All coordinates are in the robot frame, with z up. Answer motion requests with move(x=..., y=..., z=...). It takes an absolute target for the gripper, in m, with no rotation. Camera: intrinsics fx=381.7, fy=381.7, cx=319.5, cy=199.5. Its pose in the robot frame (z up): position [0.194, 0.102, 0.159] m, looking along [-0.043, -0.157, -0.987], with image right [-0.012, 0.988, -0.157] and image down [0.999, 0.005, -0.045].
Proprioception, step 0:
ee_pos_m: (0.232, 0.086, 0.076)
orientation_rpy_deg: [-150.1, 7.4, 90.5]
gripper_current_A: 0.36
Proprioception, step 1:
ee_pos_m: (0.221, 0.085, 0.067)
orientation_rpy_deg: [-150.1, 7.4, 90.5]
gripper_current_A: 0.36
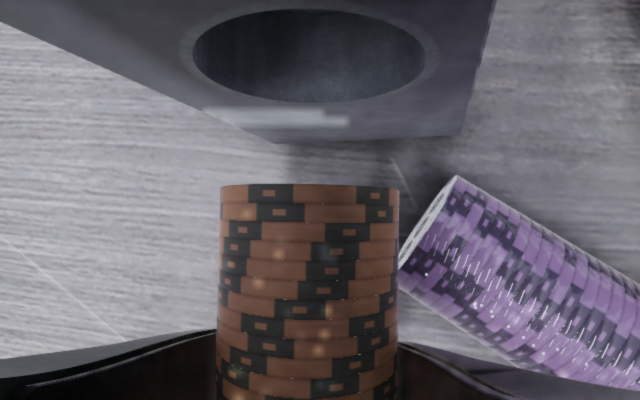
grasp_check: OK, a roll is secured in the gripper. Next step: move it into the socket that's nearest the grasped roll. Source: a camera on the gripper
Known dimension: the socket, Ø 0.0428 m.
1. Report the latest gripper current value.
0.36 A
